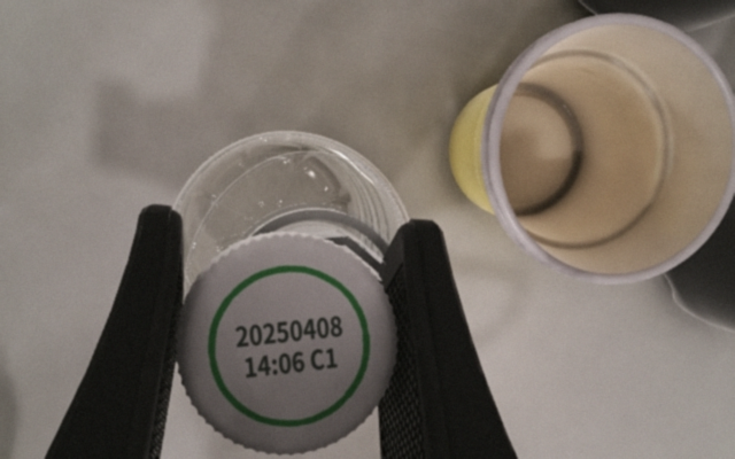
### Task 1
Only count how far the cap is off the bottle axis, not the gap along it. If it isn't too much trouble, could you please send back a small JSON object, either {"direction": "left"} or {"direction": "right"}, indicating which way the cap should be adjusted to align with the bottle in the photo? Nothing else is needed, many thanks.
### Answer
{"direction": "right"}
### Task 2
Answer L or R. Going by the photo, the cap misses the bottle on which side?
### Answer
L
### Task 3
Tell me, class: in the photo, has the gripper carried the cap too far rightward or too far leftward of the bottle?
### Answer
It has carried it too far leftward.
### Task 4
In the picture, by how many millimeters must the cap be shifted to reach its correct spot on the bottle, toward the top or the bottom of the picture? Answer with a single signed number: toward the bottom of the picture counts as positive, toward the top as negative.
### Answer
-2.1 mm
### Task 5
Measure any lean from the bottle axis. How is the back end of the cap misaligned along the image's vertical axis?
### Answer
Tilted up
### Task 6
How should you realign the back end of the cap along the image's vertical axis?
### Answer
Tilt it down
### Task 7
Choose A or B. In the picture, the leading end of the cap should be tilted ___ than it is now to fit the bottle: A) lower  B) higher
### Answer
B
